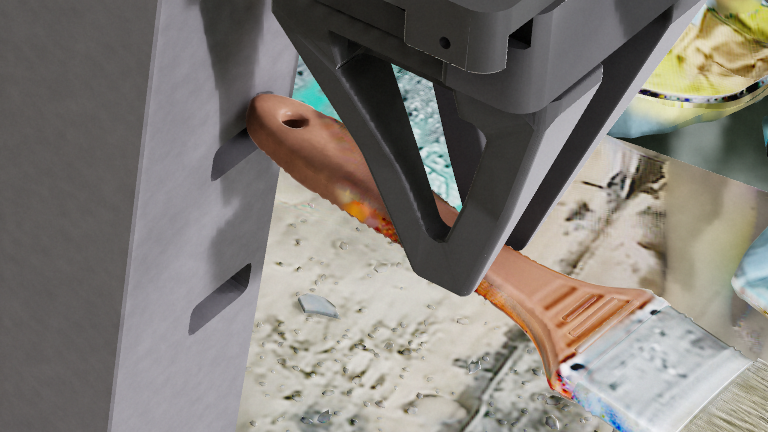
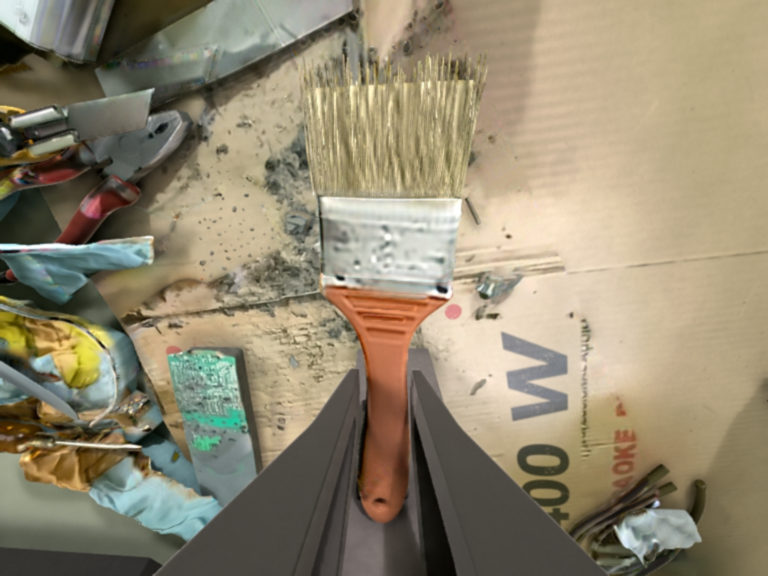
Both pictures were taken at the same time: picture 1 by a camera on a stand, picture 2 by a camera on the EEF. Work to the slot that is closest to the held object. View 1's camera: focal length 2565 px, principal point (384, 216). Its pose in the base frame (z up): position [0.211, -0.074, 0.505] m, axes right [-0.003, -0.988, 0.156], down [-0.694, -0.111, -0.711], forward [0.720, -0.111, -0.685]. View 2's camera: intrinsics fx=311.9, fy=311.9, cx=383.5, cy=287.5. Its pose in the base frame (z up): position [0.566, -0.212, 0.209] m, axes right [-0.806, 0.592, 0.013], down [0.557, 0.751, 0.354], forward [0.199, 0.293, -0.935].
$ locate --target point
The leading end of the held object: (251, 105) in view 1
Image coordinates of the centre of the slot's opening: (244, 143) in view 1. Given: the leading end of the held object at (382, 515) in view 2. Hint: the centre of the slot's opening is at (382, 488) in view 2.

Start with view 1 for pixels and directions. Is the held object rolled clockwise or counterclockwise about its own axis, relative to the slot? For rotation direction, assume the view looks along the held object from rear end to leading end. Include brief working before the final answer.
Across its leading end, its midline runs from (248, 118) to (255, 93)
Matched to the slot, that would run from (249, 117) to (253, 94)
So it's rolled about 8° clockwise
Answer: clockwise
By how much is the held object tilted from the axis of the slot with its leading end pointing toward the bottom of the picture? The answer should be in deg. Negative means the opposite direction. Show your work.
Leading end at (251, 105)
50 mm back along its center line: (428, 221)
If it were straight, that would be at (428, 218)
The difference has a component of 2.9 px toward the bottom of the picture
At about 4.59 px/mm, that's 2.9 / 4.59 = 0.6 mm
Its rear end leans asin(0.6 / 50) = 1° that way, so its leading end points toward the top of the picture
Answer: -1
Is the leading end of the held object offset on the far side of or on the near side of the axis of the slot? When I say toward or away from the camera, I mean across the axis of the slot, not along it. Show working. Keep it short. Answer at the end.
View 1: leading end at (251, 105), slot at (244, 143)
View 2: leading end at (382, 515), slot at (382, 488)
Let g be the gap along the axis, d the offset away from view 1's camera, and s the offset downward in view 1
s ≈ -8.2 mm
In view 1 it looks -3.3 mm out along the axis: 0.92 g + 0.4 d = -3.3
In view 2 it looks 0.2 mm across the axis (right is positive): -0.7 d + 0.71 s = 0.2
Solving: g = 0.2 mm, d = -8.6 mm
Answer: near side
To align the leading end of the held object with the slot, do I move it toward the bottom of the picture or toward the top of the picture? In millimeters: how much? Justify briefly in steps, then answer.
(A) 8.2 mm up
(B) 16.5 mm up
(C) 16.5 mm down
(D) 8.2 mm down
Leading end at (251, 105), slot at (244, 143)
Gap along the axis ≈ 0.2 mm
Pushed straight in, it lands at (250, 105)
Its miss has a component of 36.1 px toward the top of the picture
Scale that way ≈ 4.42 px/mm
Offset = 36.1 / 4.42 = 8.2 mm
Answer: D
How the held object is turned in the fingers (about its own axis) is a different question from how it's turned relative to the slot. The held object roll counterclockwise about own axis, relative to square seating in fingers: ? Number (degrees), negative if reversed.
-6
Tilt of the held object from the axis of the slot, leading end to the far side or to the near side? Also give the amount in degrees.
1 degree to the near side
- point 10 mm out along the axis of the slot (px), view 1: (278, 165)
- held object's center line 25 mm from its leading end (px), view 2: (382, 469)
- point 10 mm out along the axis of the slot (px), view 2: (382, 471)
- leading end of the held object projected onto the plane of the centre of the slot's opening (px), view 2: (382, 516)
